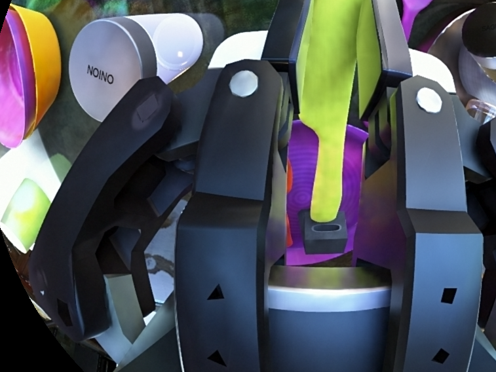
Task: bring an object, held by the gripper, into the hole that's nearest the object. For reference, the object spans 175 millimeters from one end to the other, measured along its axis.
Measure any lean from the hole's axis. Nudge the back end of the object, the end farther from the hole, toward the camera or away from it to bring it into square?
Away from it
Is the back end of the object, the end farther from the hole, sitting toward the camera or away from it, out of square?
Toward the camera
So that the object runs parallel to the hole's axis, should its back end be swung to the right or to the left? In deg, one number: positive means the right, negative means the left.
-1
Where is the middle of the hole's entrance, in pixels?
(326, 227)
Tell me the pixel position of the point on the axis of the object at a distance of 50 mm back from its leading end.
(326, 186)
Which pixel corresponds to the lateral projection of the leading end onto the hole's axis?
(327, 221)
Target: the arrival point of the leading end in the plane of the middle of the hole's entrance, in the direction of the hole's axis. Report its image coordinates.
(322, 227)
